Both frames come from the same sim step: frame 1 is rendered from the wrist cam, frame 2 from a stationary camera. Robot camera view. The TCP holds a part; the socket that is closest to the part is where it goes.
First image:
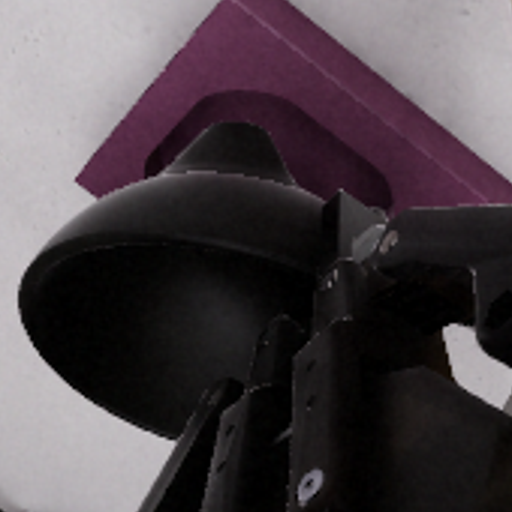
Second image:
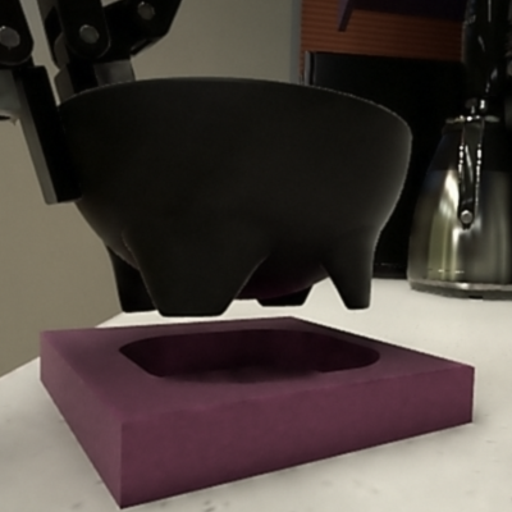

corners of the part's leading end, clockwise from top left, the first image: (117,211), (232,101), (408,224), (275,308)
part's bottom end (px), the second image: (245,310)
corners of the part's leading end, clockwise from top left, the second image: (113,312), (289,305), (388,309), (171,319)
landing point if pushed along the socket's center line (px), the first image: (267,193)
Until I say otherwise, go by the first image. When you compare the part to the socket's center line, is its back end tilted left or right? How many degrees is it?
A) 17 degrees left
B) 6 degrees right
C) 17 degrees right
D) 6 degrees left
B
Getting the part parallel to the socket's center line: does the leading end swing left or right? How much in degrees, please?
right, 6 degrees
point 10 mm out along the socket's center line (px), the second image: (253,323)
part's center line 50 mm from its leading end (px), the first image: (224,338)
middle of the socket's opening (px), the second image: (252,350)
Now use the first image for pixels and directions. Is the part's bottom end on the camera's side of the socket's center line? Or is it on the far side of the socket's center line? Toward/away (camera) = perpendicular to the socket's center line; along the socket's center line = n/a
camera's side
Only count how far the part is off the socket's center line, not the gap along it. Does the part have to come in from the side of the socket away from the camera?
No
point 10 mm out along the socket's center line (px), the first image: (256,217)
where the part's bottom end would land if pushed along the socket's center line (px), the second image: (244,351)
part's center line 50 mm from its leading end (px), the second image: (244,172)
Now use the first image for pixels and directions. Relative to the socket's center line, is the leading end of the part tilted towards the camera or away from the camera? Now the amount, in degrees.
towards, 3 degrees
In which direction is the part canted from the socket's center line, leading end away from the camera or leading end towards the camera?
towards
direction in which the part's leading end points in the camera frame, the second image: [0.02, 1.00, -0.02]
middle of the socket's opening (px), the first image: (263,199)
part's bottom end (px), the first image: (256,220)
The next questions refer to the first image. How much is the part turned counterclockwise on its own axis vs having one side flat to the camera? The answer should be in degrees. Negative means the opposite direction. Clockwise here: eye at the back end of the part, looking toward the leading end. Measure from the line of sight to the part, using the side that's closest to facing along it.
-27
